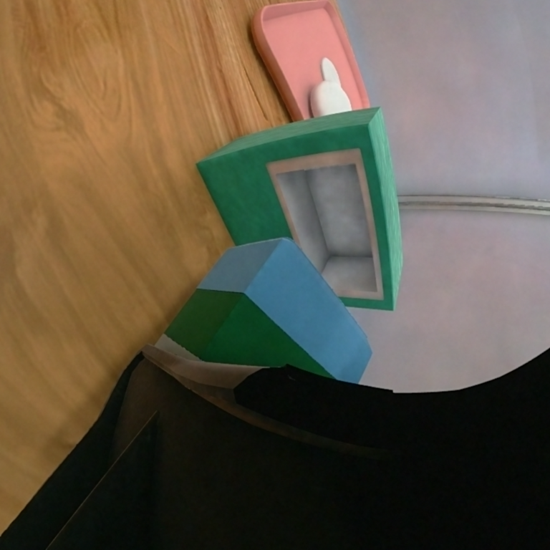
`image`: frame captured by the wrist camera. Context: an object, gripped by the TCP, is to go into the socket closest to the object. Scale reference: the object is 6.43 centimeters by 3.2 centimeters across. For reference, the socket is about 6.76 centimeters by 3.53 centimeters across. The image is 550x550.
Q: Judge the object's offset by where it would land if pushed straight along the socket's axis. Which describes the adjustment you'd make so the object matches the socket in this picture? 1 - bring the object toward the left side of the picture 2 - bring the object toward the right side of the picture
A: 1

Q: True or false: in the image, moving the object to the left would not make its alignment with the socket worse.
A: True

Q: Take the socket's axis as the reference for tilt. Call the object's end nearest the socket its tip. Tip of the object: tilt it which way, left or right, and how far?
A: 4° to the left

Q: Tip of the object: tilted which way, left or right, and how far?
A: 4° to the right

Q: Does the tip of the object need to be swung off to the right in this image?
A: No.

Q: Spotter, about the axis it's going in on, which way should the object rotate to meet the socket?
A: Clockwise

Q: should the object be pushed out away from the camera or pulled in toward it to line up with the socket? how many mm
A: pulled in toward the camera, 3.2 mm

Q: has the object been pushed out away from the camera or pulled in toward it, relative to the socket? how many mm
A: pushed out away from the camera, 3.2 mm

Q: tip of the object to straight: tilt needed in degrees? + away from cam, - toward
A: +13°

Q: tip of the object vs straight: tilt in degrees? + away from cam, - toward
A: -13°

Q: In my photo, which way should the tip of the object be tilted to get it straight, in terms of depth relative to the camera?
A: Away from the camera
